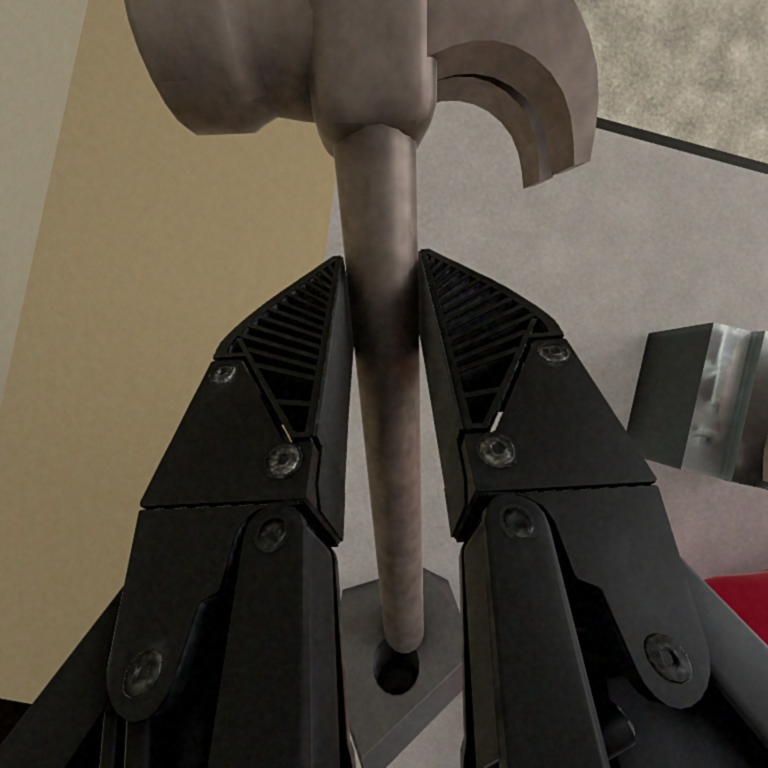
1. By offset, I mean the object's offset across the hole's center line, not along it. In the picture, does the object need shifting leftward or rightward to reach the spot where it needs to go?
It needs shifting leftward.
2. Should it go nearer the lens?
Yes
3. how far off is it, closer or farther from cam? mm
farther, 14.3 mm
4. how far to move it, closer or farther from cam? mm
closer, 14.3 mm
